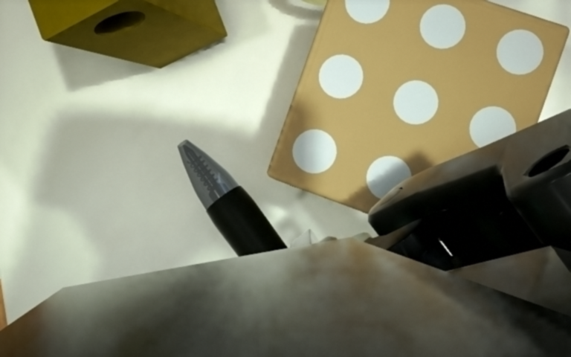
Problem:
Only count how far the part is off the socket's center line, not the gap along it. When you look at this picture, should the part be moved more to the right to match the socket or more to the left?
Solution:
left
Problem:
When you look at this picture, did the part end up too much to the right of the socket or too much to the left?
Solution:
right
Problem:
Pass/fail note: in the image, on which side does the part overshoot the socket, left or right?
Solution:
Right
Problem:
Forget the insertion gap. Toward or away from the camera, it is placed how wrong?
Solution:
Too far away from the camera
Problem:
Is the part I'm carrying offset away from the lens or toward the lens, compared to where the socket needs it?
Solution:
It's offset away from the lens.
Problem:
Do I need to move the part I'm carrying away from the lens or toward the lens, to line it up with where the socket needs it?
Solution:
I need to move it toward the lens.
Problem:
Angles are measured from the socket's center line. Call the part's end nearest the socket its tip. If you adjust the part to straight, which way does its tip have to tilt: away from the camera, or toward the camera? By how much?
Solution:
Toward the camera, 6 degrees
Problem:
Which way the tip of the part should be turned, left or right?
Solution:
It should be turned to the right.
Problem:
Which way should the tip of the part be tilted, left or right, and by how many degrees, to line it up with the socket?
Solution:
Right, 16 degrees
